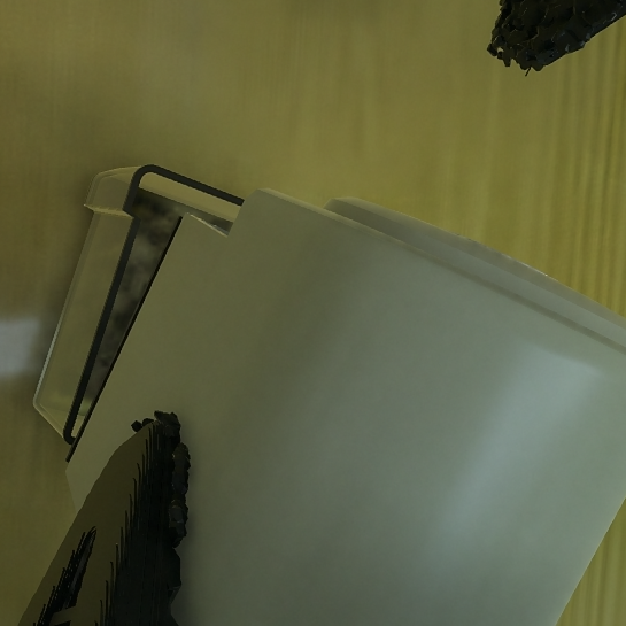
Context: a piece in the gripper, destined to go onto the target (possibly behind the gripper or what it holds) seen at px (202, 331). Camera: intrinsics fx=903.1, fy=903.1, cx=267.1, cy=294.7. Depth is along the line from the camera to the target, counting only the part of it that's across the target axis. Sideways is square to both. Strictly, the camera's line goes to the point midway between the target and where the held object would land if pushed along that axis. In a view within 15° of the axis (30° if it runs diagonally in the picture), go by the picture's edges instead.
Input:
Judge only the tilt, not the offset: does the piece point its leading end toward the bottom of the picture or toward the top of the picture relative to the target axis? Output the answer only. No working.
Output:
Up
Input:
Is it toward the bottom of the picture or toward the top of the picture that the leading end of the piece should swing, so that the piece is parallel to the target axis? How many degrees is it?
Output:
Down, 8°
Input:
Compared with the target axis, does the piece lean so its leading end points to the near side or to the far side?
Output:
Far side
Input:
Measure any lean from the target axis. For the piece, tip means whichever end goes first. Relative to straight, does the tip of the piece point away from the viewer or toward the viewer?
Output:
away
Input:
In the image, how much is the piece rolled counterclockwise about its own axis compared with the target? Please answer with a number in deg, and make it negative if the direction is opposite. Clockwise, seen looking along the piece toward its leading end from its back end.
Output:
-5
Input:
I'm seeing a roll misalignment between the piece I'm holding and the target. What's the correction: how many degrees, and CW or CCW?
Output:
5° CCW
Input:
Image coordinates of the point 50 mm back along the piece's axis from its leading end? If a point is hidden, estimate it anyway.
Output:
[354, 510]
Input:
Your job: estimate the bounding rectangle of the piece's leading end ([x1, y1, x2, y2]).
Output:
[62, 209, 408, 540]
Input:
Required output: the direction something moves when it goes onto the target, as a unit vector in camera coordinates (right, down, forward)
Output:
[-0.45, -0.14, 0.88]
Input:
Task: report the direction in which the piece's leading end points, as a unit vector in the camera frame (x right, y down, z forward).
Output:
[-0.31, -0.23, 0.92]
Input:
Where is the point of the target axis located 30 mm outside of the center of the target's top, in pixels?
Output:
[269, 361]
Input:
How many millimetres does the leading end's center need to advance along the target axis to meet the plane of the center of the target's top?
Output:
22.6 mm
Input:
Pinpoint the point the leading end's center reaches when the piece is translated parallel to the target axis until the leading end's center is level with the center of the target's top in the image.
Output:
[195, 361]
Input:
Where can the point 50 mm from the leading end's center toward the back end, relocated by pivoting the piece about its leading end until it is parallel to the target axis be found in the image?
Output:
[403, 472]
